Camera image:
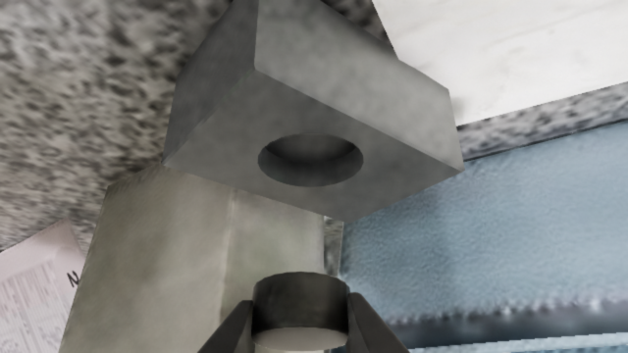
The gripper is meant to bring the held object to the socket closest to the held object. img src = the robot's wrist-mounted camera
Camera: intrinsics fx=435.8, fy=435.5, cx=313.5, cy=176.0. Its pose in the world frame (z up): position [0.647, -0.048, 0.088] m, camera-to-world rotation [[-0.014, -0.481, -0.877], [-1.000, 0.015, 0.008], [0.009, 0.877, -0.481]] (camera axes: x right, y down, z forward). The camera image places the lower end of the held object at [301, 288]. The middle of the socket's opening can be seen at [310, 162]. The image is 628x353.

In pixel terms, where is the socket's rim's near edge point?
[311, 132]

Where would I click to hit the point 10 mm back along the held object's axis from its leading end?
[300, 327]

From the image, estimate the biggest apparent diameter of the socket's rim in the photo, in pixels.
106 px

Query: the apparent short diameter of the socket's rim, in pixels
54 px

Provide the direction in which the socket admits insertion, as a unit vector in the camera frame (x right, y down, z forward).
[-0.01, -0.88, 0.48]

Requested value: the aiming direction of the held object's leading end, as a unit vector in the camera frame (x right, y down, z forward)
[0.00, -0.83, 0.56]

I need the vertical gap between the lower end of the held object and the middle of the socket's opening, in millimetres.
29 mm

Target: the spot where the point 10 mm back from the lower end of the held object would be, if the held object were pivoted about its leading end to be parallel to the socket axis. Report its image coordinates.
[301, 328]

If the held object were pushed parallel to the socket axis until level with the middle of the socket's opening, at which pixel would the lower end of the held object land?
[301, 191]

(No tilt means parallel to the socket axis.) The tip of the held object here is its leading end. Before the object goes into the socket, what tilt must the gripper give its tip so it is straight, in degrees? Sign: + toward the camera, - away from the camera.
+5.5°

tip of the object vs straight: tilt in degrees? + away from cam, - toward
+5.5°

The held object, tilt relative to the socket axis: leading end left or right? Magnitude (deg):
Right, 0.5°

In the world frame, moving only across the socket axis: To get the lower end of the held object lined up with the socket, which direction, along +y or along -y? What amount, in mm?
-y, 3 mm

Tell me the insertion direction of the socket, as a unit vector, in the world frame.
[0.00, 0.00, -1.00]

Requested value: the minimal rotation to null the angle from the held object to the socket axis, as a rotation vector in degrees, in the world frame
[0, -5, 0]

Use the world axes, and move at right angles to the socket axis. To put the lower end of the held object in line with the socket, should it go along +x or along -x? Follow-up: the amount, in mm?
+x, 17 mm

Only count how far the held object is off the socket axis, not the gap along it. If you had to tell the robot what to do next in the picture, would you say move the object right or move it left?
I'd say move it right.

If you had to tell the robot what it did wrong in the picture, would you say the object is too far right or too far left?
I'd say it's too far left.

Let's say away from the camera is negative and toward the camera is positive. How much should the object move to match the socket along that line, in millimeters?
+17 mm

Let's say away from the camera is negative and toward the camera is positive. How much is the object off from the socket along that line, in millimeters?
-17 mm

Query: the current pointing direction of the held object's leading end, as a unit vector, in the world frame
[-0.10, -0.01, -1.00]
